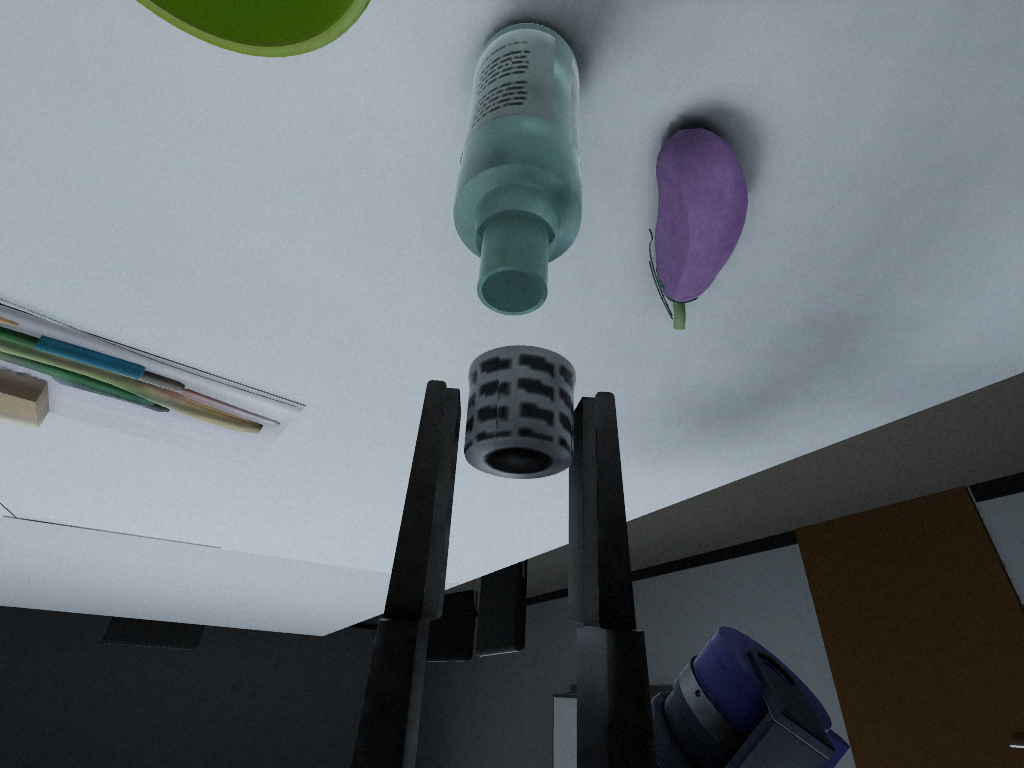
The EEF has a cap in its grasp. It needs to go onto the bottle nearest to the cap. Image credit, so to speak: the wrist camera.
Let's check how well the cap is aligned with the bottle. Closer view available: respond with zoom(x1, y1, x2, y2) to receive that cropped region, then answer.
zoom(330, 170, 680, 520)
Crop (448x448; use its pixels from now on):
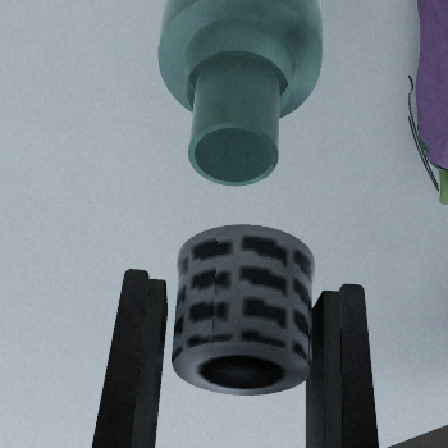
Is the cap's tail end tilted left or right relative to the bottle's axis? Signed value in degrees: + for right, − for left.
0
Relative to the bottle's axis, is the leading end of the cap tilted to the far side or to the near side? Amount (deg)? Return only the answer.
near side, 1°
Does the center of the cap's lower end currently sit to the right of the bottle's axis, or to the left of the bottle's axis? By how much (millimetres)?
right, 4 mm
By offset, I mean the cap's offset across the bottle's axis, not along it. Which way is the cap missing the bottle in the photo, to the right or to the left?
It's missing it to the right.
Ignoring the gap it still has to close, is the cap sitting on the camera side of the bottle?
No
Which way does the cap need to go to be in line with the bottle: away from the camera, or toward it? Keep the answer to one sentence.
It needs to go toward the camera.
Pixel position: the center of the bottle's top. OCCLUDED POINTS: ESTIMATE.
[233, 156]
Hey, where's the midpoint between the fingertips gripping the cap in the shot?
[241, 299]
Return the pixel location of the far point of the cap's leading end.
[243, 297]
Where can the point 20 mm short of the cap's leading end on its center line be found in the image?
[241, 356]
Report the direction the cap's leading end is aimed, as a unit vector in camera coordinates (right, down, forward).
[0.05, -0.85, 0.52]
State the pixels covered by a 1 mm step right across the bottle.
4.5
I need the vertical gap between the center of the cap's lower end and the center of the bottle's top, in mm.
27 mm
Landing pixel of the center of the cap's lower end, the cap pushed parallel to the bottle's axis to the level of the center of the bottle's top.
[250, 162]
